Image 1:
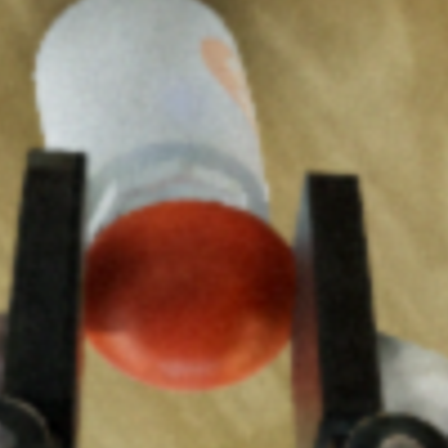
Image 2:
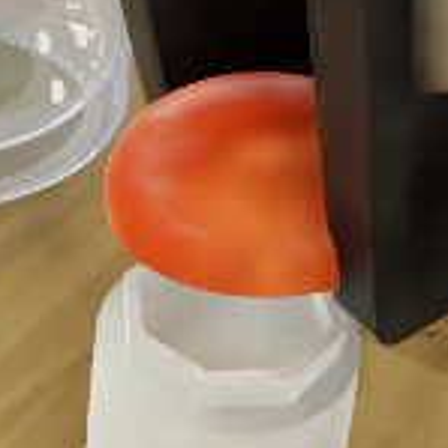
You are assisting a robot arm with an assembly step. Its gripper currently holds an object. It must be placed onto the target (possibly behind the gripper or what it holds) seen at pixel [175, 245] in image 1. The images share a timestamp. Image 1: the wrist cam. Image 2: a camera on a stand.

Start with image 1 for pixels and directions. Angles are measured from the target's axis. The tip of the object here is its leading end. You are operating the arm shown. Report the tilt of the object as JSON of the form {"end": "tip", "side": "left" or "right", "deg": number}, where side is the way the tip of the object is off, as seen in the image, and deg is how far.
{"end": "tip", "side": "right", "deg": 7.2}
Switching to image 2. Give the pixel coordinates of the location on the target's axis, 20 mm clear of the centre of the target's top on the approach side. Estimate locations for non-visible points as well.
(254,132)
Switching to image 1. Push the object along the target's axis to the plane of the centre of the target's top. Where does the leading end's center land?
(179,235)
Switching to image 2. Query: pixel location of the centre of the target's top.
(234,301)
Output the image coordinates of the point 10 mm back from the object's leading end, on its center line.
(266,106)
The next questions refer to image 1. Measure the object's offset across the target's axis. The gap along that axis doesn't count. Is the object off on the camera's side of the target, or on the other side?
the camera's side
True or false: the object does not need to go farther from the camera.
False
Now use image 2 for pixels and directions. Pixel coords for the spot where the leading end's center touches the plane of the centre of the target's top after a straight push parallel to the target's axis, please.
(250,299)
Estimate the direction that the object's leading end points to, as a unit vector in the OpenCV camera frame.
[-0.01, 0.71, 0.71]
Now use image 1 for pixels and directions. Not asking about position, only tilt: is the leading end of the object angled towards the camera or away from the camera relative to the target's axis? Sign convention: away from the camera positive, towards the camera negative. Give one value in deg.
-0.4
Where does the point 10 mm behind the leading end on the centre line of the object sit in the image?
(191,337)
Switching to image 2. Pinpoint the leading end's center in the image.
(263,206)
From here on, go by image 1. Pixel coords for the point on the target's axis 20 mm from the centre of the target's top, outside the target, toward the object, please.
(195,337)
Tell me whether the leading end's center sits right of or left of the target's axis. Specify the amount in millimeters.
0.8 mm right
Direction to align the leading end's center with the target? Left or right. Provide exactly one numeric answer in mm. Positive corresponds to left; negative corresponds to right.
0.8
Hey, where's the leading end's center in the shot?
(190,287)
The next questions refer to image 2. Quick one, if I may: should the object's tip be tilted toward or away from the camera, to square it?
Away
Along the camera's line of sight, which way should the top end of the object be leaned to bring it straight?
Toward the camera
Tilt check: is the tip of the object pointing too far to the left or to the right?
right
